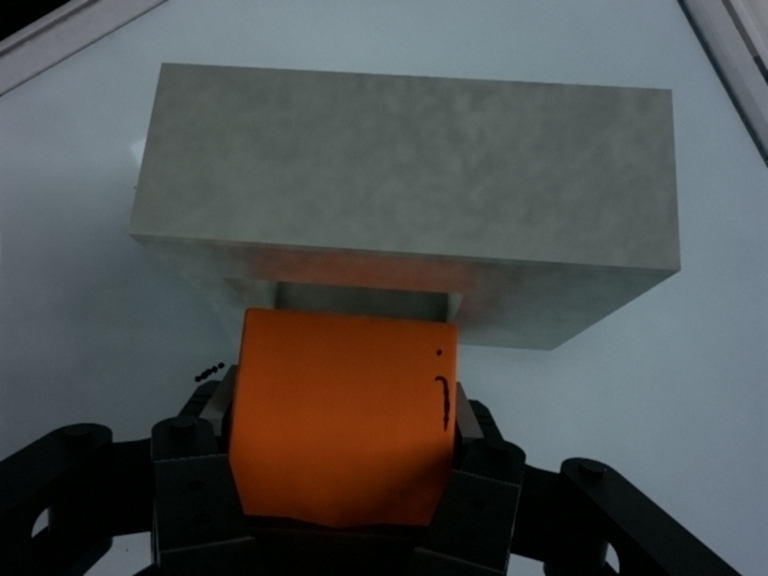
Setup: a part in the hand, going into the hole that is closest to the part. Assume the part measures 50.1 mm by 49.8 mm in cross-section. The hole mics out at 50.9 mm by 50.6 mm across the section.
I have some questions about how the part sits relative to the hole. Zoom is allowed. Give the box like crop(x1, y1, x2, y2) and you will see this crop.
crop(120, 106, 590, 576)
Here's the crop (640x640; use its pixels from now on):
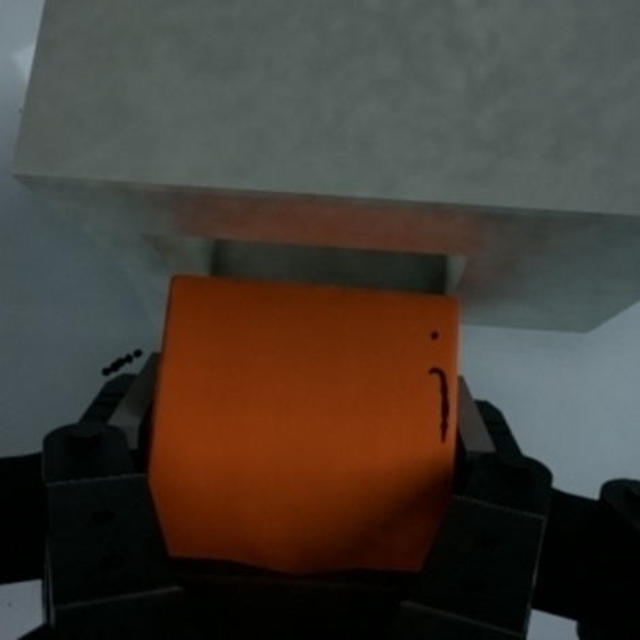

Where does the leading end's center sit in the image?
(313, 311)

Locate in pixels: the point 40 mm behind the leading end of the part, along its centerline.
(296, 521)

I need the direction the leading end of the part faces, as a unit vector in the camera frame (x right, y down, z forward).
[0.07, -0.96, 0.27]

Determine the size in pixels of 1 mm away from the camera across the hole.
1.1

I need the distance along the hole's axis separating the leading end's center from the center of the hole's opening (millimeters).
3 mm

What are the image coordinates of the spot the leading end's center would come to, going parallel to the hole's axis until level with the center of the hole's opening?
(314, 297)

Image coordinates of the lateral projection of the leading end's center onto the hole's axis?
(313, 295)

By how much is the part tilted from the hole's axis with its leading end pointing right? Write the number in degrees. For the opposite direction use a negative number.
-1

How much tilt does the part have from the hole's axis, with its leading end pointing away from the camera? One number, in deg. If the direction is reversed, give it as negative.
1

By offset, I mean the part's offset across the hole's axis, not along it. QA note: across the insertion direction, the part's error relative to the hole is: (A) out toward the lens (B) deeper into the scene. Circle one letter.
B

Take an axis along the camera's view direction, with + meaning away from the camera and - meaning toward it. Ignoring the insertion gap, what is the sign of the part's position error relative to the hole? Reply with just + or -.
+

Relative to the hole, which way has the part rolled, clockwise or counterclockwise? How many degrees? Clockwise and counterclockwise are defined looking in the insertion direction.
Clockwise, 6 deg
